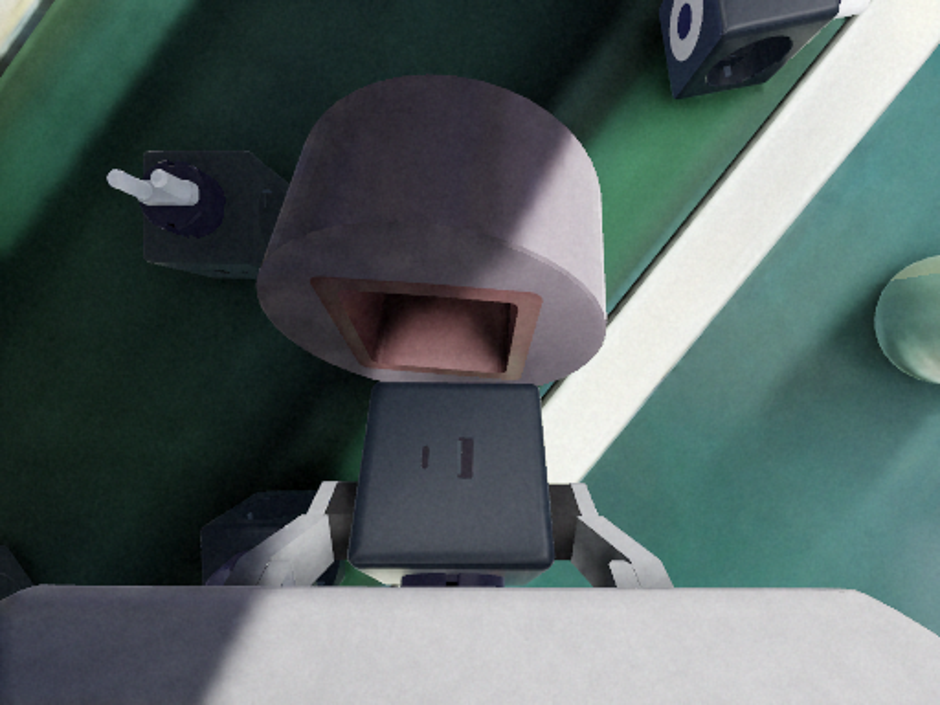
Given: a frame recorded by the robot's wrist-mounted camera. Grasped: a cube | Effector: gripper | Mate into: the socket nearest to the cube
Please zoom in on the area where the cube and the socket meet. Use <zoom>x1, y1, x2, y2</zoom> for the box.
<zoom>130, 185, 650, 705</zoom>
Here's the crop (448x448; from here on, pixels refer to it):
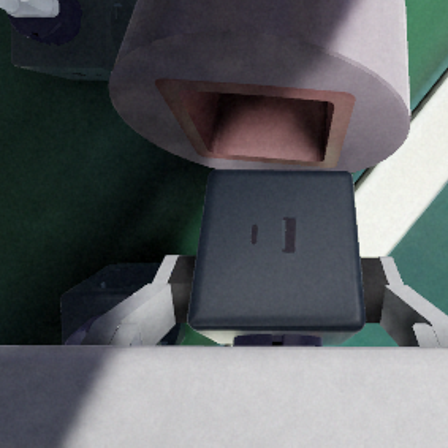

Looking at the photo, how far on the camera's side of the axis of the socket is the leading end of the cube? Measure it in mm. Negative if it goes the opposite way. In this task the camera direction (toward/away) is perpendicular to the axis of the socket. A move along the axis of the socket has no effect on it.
-20

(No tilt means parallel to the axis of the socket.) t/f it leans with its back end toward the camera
true

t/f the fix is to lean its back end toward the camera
false

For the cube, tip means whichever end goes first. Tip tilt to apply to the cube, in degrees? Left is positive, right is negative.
-4°

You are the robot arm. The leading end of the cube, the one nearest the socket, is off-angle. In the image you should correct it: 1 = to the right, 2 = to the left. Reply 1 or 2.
1

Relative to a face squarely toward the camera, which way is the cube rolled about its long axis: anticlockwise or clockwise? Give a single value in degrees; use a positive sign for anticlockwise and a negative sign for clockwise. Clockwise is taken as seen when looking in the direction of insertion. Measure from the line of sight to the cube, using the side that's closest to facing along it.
2

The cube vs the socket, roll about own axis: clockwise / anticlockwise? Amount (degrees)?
0 deg
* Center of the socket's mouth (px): (261, 131)
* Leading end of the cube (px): (281, 195)
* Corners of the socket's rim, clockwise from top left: (175, 88), (335, 101), (323, 162), (209, 152)
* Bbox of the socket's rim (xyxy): [175, 88, 335, 162]
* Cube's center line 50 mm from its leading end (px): (278, 316)
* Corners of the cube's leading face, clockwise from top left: (211, 165), (350, 167), (335, 218), (229, 217)
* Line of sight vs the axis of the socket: 64 deg
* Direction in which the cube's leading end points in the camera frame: [0.01, -0.84, 0.54]
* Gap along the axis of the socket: 21 mm
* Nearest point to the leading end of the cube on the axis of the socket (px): (254, 178)
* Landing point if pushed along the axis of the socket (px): (286, 152)
